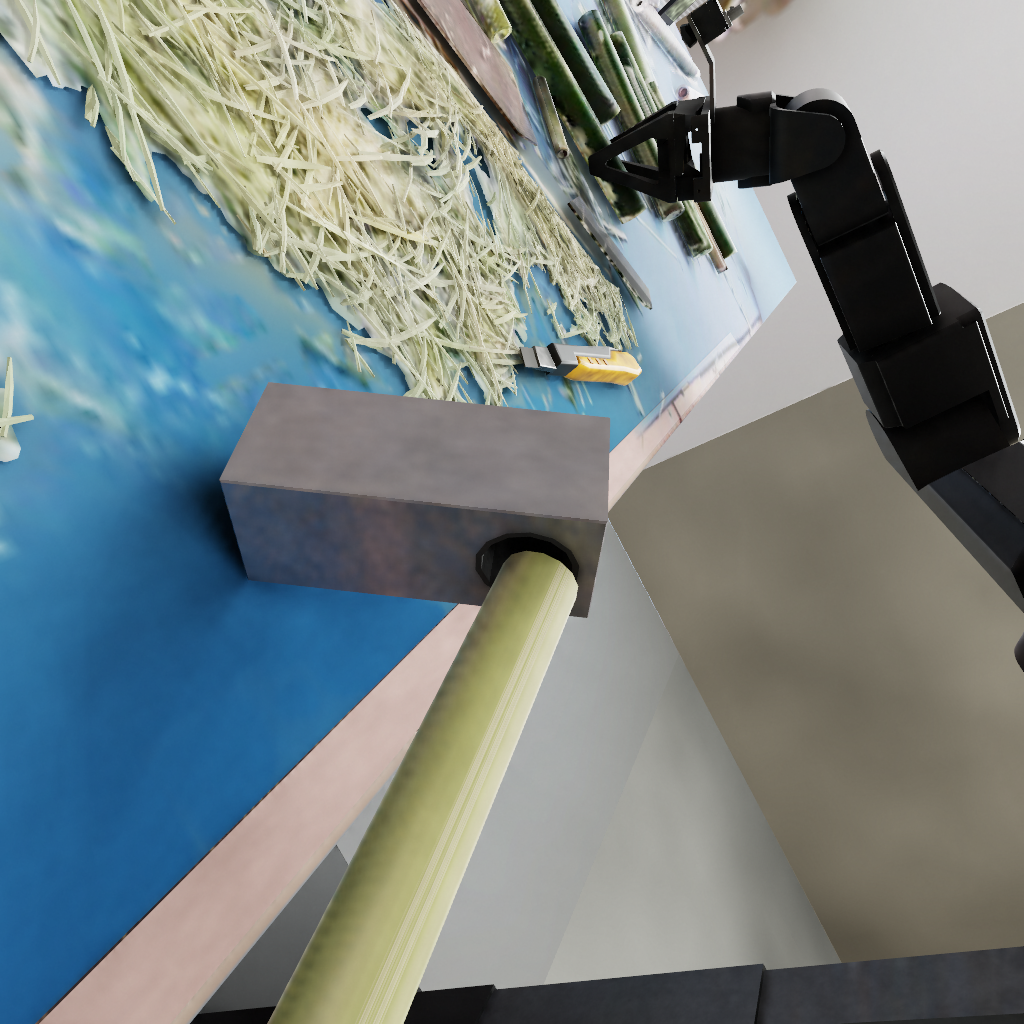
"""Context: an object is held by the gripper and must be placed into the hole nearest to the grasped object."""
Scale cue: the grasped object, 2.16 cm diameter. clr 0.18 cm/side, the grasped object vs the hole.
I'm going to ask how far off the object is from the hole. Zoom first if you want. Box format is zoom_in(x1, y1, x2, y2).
zoom_in(180, 420, 640, 880)
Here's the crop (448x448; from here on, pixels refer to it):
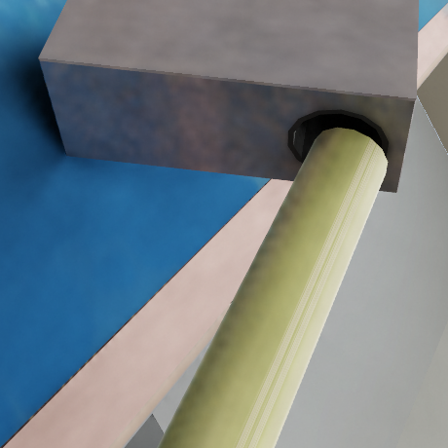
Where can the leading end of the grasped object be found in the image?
(350, 156)
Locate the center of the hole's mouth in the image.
(337, 144)
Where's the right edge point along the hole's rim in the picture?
(382, 148)
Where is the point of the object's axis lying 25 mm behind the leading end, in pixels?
(318, 224)
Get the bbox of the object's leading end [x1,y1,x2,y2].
[314, 127, 387, 183]
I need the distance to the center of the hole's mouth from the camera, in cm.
22.2 cm
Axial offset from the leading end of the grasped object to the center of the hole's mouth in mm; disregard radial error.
3 mm
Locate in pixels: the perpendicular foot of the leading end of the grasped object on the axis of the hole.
(336, 153)
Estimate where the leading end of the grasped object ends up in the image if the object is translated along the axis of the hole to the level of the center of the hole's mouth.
(351, 147)
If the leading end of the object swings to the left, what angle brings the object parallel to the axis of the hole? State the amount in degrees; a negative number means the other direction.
15
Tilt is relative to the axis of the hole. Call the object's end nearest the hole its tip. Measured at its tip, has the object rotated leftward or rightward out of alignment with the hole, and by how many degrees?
Rightward, 15°
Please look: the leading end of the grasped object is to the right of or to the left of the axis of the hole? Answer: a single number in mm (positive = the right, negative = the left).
4
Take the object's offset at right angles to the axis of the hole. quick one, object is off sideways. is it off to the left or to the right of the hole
to the right
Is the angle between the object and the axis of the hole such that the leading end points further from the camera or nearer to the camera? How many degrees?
2° further
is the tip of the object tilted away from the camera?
yes
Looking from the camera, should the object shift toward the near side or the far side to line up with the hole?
Near side
